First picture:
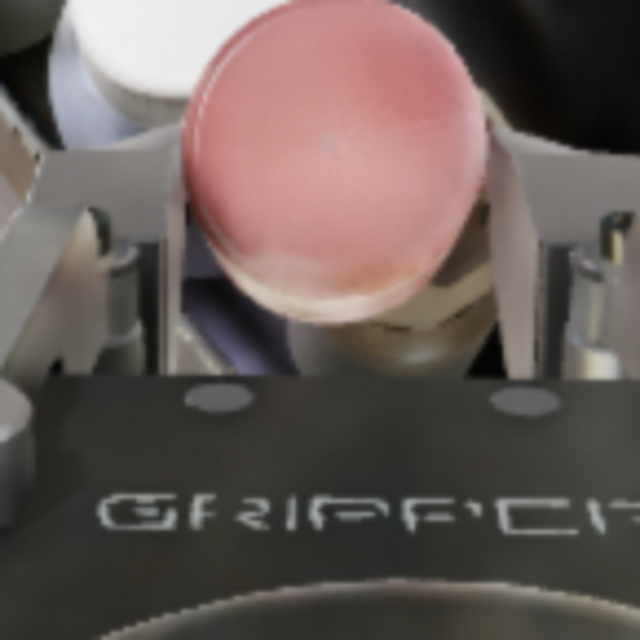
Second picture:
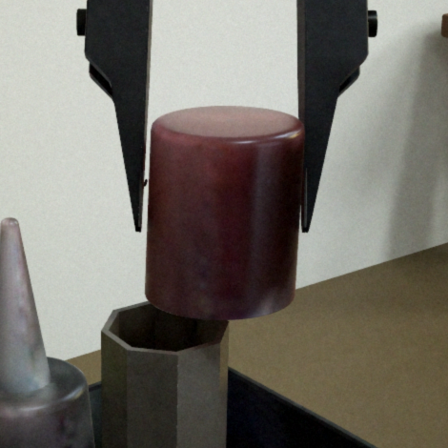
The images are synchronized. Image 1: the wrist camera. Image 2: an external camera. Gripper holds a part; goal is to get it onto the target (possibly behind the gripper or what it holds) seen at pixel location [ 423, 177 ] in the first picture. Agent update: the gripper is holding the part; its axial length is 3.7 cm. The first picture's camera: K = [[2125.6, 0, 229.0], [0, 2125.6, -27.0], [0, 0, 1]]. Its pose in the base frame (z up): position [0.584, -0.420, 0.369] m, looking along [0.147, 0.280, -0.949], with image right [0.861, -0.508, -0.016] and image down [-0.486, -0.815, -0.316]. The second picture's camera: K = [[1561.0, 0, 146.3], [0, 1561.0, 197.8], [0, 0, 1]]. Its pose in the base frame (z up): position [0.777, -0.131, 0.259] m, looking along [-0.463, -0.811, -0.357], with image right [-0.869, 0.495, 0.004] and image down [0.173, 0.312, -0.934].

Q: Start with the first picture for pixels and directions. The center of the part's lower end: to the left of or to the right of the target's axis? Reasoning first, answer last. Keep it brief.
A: Leading end at [331, 188], target at [423, 177]
Gap along the axis ≈ 6.0 mm
Pushed straight on, it lands at [330, 199]
Its miss has a component of 93.4 px to the left
Scale that way ≈ 8.38 px/mm
Offset = 93.4 / 8.38 = 11.1 mm
So: left
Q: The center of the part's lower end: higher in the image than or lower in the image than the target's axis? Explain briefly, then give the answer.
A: Leading end at [331, 188], target at [423, 177]
Gap along the axis ≈ 6.0 mm
Pushed straight on, it lands at [330, 199]
Its miss has a component of 21.1 px toward the bottom of the picture
Scale that way ≈ 8.22 px/mm
Offset = 21.1 / 8.22 = 2.6 mm
So: lower
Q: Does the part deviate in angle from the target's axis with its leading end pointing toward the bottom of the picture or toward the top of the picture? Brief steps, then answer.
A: Leading end at [331, 188]
30 mm back along its center line: [340, 149]
If it were straight, that would be at [340, 124]
The difference has a component of 24.7 px toward the bottom of the picture
At about 9.45 px/mm, that's 24.7 / 9.45 = 2.6 mm
Its top leans asin(2.6 / 30) = 5° that way, so its leading end points toward the top of the picture
So: up
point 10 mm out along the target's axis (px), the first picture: [429, 158]
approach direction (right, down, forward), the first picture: [0.02, 0.32, 0.95]
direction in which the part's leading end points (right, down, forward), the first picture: [0.02, 0.23, 0.97]
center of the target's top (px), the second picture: [165, 326]
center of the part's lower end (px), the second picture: [219, 294]
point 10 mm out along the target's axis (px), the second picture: [165, 281]
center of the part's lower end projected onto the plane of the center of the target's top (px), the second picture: [219, 321]
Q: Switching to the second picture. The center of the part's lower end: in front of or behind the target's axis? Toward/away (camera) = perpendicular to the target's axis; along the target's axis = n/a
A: behind
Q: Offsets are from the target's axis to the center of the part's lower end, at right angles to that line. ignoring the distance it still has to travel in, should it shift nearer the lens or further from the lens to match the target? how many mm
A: nearer the lens, 2.8 mm
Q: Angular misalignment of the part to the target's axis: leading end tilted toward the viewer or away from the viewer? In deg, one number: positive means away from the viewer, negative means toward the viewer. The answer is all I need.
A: -5
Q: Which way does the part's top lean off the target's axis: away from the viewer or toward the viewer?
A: away
